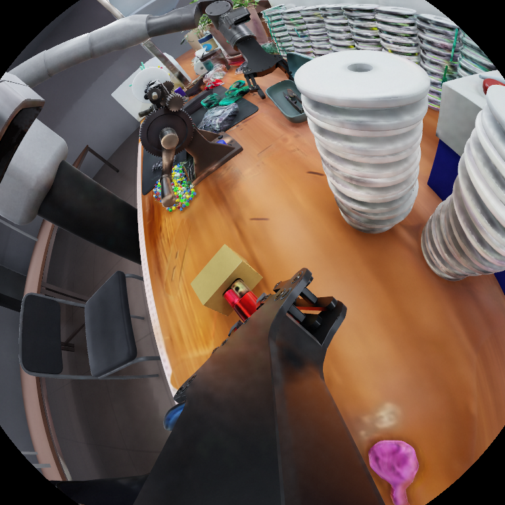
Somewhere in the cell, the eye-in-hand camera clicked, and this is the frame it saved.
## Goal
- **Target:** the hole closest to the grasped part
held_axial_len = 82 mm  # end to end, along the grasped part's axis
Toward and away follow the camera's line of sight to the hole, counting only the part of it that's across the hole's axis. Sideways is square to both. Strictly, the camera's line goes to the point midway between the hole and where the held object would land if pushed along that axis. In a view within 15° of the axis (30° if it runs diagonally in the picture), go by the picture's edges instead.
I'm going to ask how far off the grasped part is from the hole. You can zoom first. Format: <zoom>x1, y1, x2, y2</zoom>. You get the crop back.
<zoom>180, 260, 280, 360</zoom>
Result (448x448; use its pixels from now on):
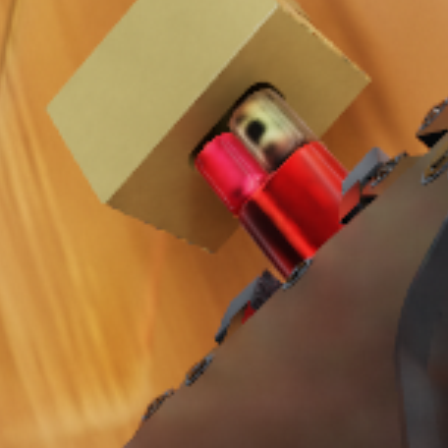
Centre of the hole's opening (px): [237, 131]
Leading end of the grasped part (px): [235, 128]
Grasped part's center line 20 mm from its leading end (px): [292, 196]
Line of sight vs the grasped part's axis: 52.9°
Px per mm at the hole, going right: 5.1
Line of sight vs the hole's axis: 47.9°
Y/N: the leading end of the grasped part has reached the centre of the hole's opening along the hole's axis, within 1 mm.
Yes
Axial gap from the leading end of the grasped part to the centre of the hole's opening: 0.8 mm
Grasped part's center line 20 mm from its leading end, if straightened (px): [289, 191]
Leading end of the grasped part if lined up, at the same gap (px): [239, 134]
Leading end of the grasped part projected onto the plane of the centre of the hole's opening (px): [233, 126]
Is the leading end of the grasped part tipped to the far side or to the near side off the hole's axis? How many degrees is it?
5.3° to the near side
